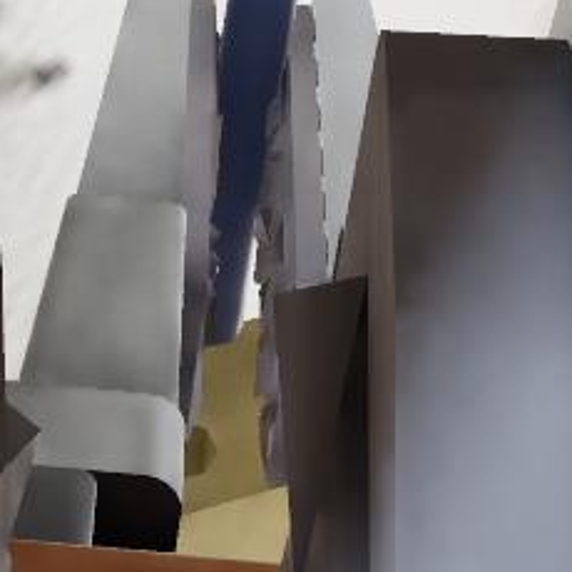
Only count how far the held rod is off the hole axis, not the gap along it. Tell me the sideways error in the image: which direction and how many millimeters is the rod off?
Right, 2 mm
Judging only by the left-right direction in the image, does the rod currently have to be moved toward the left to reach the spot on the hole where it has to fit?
Yes
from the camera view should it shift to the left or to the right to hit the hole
to the left
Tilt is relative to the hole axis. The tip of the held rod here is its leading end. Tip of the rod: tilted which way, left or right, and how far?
5.0° to the left
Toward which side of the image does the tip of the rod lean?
Left
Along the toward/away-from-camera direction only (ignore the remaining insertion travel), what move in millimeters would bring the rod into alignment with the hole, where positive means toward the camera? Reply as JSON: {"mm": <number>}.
{"mm": 4}
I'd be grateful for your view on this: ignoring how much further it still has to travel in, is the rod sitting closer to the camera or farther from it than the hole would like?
farther
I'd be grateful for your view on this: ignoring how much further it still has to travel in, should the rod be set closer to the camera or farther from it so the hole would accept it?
closer
